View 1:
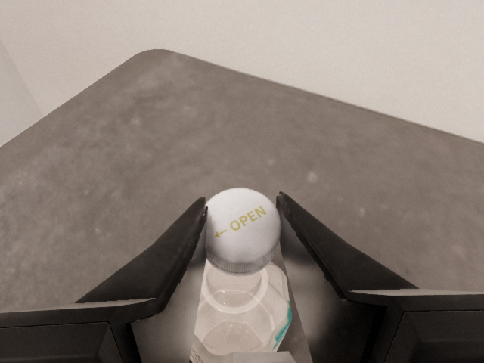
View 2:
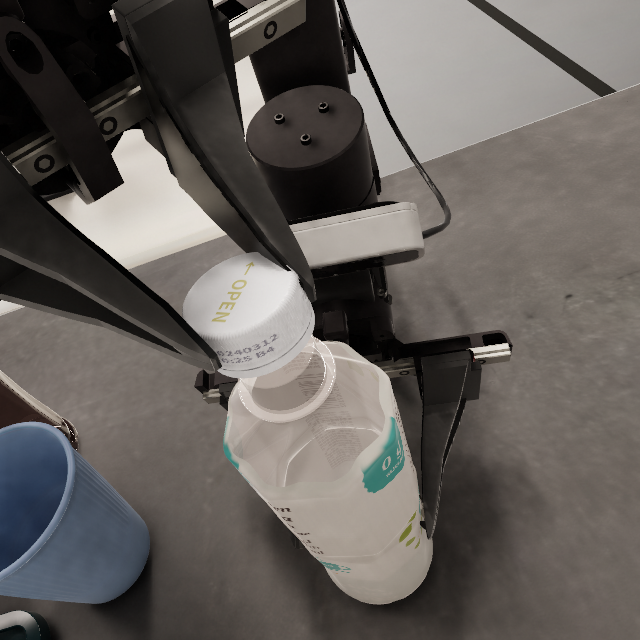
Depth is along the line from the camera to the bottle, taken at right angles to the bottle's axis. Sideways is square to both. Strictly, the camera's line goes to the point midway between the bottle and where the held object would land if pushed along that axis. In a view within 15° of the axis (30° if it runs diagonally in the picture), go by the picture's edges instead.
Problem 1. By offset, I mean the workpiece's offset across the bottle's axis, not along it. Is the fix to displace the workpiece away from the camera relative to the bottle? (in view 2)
Yes
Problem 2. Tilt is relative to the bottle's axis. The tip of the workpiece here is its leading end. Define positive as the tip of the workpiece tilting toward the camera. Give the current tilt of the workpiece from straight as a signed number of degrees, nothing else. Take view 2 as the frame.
6
